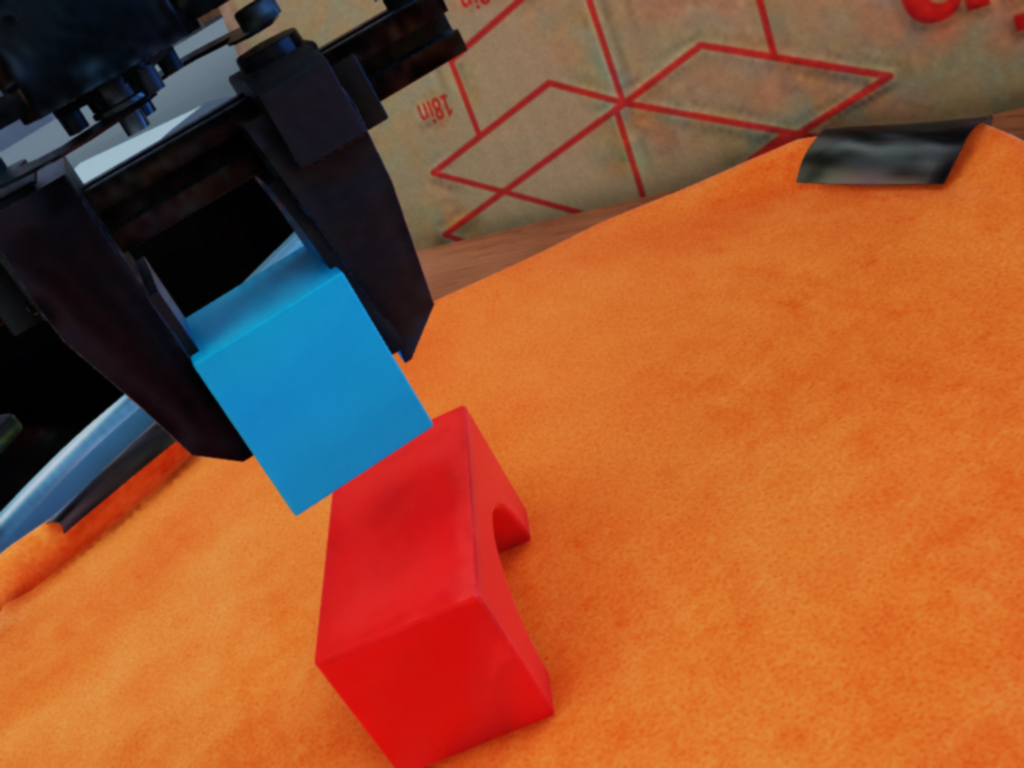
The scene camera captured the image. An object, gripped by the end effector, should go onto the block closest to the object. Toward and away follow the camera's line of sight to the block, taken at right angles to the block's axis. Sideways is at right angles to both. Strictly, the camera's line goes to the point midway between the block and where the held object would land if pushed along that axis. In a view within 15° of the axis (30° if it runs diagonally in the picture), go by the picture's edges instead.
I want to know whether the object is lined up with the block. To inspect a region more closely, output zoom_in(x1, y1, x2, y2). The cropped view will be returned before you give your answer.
zoom_in(80, 170, 670, 760)
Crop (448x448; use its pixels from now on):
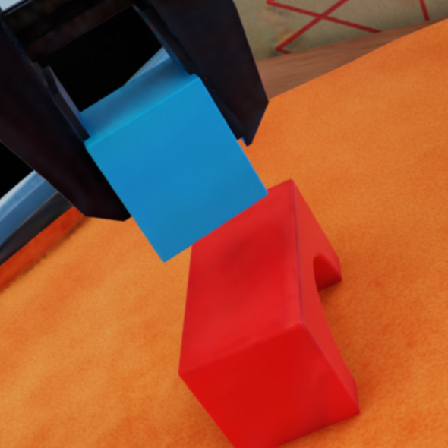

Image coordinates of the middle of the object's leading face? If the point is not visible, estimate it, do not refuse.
(202, 207)

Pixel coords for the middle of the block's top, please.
(240, 264)

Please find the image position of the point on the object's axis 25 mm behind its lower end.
(143, 115)

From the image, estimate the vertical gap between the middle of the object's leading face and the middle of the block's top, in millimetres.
18 mm

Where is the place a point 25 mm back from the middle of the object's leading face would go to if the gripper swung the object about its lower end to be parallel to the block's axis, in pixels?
(144, 118)

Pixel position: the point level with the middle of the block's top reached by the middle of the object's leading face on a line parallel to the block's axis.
(240, 264)

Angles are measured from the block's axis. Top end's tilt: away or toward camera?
away

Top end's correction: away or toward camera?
toward

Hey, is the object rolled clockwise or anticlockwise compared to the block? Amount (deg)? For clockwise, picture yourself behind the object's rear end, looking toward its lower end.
anticlockwise, 19.8 deg

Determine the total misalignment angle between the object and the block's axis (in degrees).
5.3 deg
